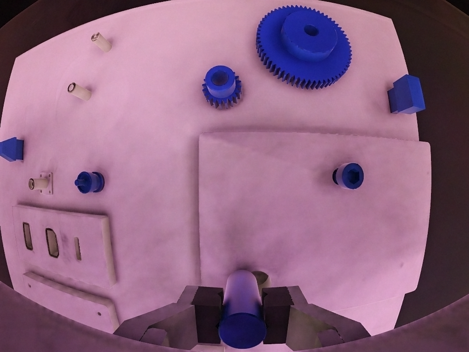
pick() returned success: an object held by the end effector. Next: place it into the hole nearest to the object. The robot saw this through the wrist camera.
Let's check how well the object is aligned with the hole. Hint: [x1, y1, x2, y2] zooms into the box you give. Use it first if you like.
[160, 202, 310, 352]
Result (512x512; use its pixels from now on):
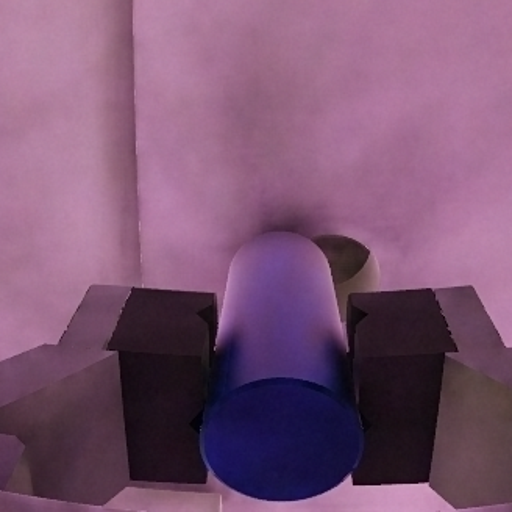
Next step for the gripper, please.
Tilt the object's tail end 7 degrees farther from the camera, pivoting on its leading end. Shift the object 8 mm right and 2 mm farther from the camera. Then push it straight in.
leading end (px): x=279, y=277
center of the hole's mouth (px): x=328, y=281
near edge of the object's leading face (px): x=276, y=230
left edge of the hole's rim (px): x=275, y=284
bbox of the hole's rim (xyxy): [276, 235, 380, 324]
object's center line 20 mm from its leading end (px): x=280, y=328
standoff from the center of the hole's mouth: 1 mm
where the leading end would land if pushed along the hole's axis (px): x=279, y=273
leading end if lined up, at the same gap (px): x=328, y=285
